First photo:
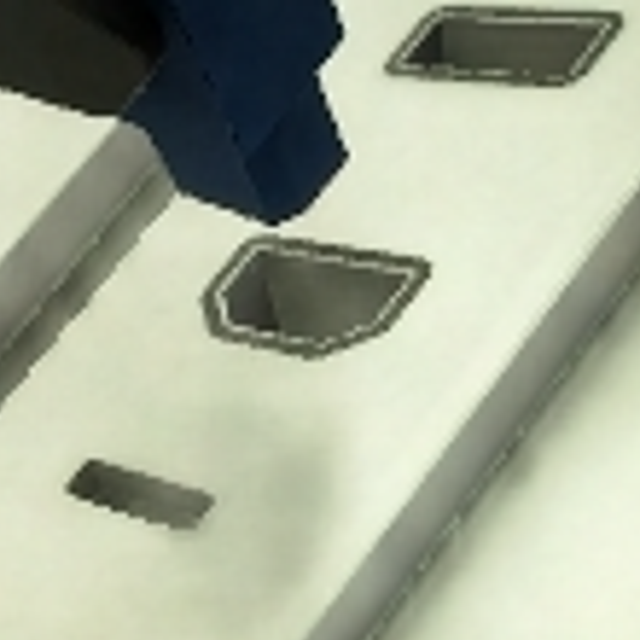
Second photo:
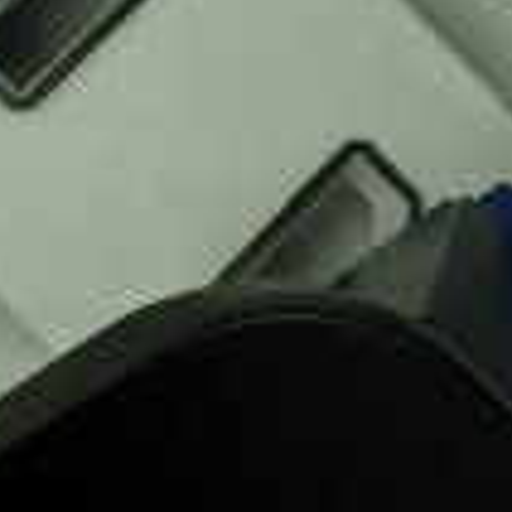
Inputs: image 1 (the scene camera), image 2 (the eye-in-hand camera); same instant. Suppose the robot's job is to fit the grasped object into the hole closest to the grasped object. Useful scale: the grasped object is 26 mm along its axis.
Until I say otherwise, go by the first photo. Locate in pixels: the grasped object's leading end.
x=253, y=173
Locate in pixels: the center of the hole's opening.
x=302, y=296
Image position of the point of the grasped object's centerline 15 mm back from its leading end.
x=183, y=23
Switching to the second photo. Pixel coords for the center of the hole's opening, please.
x=330, y=262
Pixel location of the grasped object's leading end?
x=395, y=285
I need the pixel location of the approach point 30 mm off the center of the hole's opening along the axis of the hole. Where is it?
x=415, y=282
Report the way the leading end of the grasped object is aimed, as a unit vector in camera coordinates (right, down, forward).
[-0.32, -0.05, 0.95]
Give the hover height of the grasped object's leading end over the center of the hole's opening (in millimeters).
15.3 mm
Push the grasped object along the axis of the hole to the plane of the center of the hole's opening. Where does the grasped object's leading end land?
x=354, y=274
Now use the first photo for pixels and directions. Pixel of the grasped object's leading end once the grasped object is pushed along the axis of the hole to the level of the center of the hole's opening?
x=293, y=316
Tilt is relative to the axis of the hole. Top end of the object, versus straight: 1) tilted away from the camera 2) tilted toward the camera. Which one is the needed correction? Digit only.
1
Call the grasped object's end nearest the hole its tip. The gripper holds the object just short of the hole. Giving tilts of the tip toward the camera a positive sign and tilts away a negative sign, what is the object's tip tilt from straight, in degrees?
-6°
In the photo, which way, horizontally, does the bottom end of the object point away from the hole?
Right
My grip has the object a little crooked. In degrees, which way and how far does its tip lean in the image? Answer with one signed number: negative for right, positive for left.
-8°
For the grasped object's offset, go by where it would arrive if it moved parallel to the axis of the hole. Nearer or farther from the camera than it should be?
nearer
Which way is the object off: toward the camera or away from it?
Toward the camera, 2.5 mm.
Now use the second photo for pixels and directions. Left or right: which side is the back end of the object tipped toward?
Right
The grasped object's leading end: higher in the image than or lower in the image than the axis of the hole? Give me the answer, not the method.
Lower
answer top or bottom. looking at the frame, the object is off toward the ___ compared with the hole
bottom
